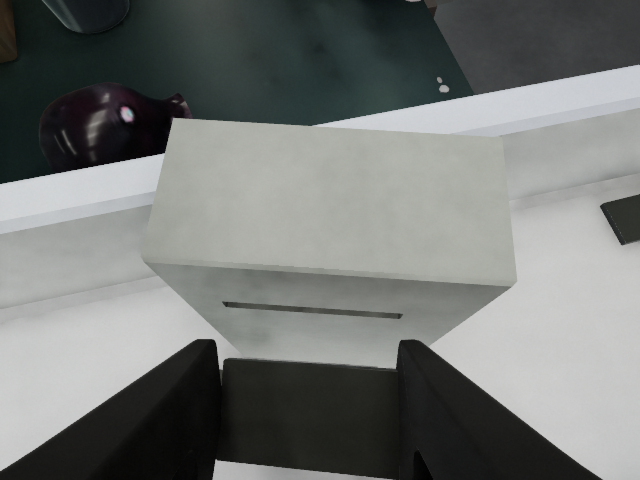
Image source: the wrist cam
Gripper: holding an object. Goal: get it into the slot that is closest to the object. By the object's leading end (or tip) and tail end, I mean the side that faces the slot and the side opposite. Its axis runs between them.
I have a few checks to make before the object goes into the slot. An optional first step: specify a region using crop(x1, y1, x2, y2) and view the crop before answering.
crop(160, 150, 490, 480)
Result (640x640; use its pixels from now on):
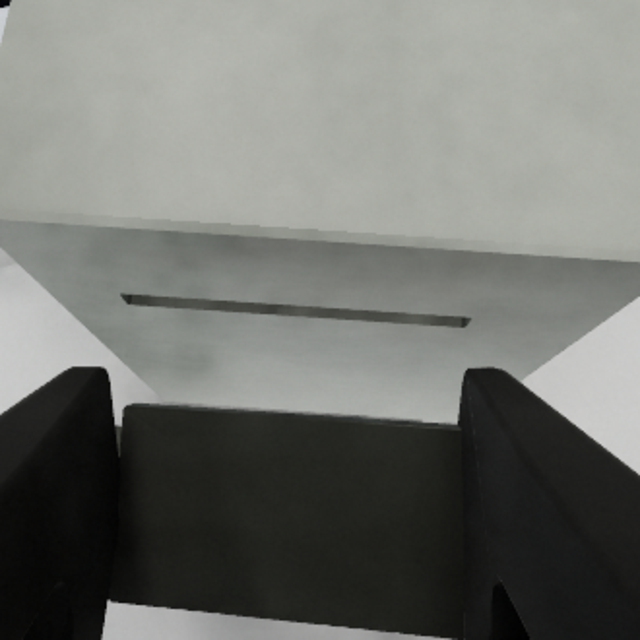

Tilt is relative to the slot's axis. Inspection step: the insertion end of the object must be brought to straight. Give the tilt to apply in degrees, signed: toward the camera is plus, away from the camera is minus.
-13°

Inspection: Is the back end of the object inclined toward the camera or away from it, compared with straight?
The back end is inclined 13° away from the camera.

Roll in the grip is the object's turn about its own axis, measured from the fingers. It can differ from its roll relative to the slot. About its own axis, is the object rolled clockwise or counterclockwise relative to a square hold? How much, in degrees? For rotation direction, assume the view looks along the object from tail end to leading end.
10 deg counterclockwise

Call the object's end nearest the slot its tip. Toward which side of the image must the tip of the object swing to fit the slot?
Right

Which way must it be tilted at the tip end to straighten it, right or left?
right

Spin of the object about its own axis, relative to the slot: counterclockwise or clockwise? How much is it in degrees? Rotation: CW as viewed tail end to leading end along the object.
9 deg counterclockwise

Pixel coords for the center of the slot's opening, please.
[295, 311]

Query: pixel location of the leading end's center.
[293, 414]

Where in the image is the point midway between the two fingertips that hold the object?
[286, 430]

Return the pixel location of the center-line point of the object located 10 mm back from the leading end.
[286, 545]

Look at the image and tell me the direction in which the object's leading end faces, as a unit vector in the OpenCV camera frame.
[0.05, -0.99, 0.16]

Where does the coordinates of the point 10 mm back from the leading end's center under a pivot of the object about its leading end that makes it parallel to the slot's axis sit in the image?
[283, 549]

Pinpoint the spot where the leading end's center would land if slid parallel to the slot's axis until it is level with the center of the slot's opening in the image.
[300, 311]
